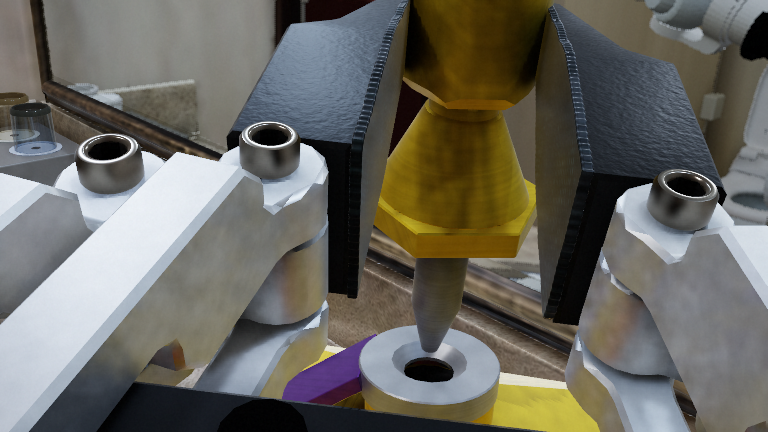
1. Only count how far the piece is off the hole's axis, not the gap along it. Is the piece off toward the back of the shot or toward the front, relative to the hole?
Toward the front
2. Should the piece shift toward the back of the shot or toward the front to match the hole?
Toward the back
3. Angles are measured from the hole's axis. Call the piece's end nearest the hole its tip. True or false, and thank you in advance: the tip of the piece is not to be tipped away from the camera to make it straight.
True
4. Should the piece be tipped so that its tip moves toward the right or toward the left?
Its tip should move toward the right.
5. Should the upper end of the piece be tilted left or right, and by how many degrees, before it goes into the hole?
Left, 3 degrees
